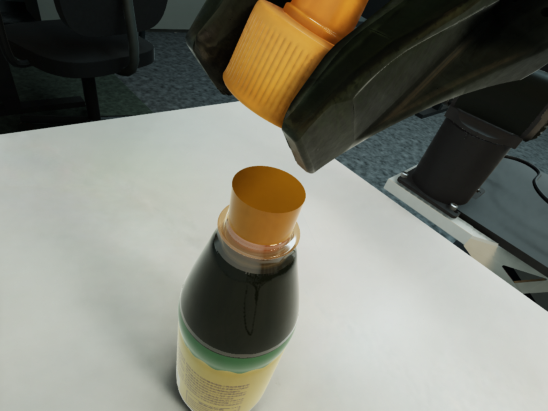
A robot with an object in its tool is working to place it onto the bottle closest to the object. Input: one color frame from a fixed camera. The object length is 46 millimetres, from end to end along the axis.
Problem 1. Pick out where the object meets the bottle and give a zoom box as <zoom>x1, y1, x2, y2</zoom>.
<zoom>70, 0, 410, 340</zoom>
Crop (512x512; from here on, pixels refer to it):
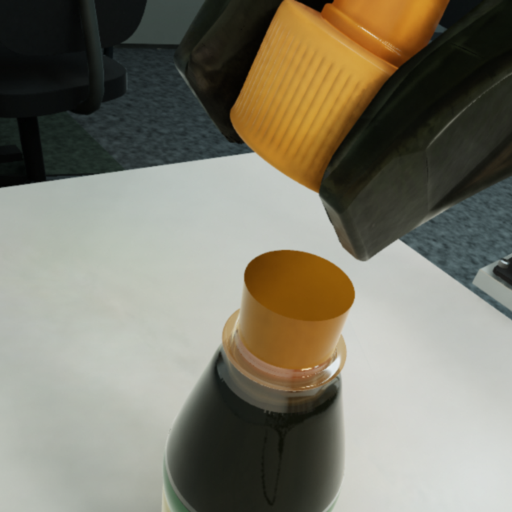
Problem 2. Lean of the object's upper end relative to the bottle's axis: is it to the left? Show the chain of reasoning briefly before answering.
Leading end at (309, 156)
20 mm back along its center line: (369, 45)
If it were straight, that would be at (336, 32)
The difference has a component of 35.3 px to the right
At about 6.45 px/mm, that's 35.3 / 6.45 = 5.5 mm
Its upper end leans asin(5.5 / 20) = 16° that way, so its leading end points to the left
Answer: no
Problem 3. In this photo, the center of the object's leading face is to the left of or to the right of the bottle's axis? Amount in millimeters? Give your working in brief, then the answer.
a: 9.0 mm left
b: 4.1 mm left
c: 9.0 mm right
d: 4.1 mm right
Leading end at (309, 156), bottle at (300, 282)
Gap along the axis ≈ 30.2 mm
Pushed straight on, it lands at (280, 286)
Its miss has a component of 18.7 px to the left
Scale that way ≈ 4.53 px/mm
Offset = 18.7 / 4.53 = 4.1 mm
Answer: b
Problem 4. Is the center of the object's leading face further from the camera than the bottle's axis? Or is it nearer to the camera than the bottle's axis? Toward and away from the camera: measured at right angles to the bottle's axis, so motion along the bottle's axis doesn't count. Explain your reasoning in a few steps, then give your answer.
Leading end at (309, 156), bottle at (300, 282)
Gap along the axis ≈ 30.2 mm
Pushed straight on, it lands at (280, 286)
Its miss has a component of 8.9 px nearer to the camera
Scale that way ≈ 2.73 px/mm
Offset = 8.9 / 2.73 = 3.3 mm
Answer: nearer
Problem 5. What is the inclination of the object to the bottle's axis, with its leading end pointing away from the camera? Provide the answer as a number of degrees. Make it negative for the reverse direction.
-6
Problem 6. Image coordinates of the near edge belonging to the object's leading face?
(302, 186)
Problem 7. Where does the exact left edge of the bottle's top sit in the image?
(244, 269)
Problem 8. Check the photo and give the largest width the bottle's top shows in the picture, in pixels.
112
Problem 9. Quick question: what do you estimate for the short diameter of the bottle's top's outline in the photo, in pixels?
67
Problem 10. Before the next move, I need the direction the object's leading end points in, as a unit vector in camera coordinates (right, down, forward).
[-0.47, 0.71, 0.52]
